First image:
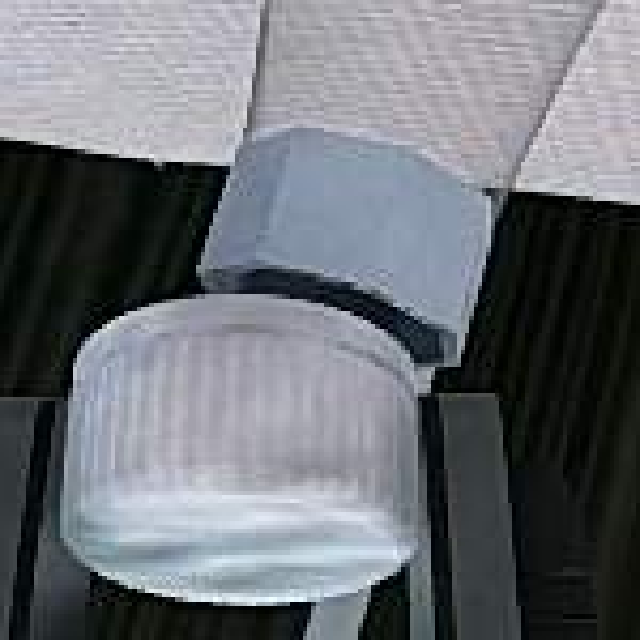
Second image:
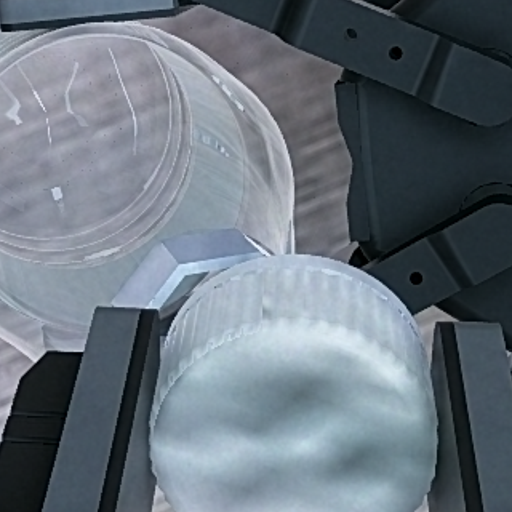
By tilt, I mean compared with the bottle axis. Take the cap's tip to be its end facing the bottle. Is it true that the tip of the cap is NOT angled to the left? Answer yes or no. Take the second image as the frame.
yes

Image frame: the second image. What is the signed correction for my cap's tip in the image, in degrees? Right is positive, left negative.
-16°

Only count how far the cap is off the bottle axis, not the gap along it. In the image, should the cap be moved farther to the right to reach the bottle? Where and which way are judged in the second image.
No

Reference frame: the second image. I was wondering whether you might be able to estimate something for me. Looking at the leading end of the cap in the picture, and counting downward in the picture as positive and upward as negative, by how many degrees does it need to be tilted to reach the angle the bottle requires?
+13°
